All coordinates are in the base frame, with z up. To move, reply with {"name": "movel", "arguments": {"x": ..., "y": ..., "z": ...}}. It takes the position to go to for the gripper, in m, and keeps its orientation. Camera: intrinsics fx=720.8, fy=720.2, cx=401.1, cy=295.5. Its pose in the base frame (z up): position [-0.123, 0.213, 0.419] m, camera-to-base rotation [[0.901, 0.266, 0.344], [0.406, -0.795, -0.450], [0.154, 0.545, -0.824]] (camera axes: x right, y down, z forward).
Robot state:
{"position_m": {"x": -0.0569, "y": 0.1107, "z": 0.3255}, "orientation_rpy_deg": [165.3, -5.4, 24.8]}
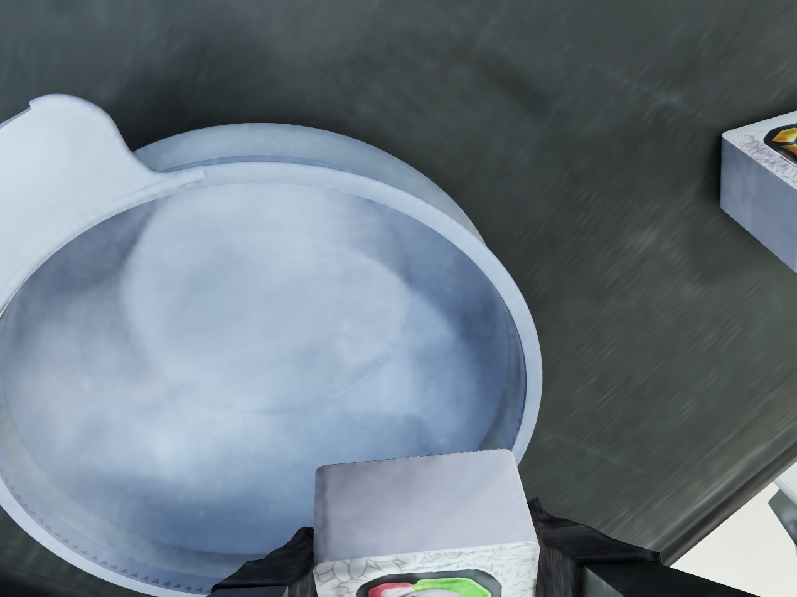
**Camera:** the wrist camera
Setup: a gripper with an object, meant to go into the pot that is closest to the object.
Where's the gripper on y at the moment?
0.1107

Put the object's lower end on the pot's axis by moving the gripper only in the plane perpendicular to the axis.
{"name": "movel", "arguments": {"x": -0.0882, "y": 0.1104, "z": 0.3255}}

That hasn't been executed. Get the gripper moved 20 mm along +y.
{"name": "movel", "arguments": {"x": -0.0569, "y": 0.1307, "z": 0.3255}}
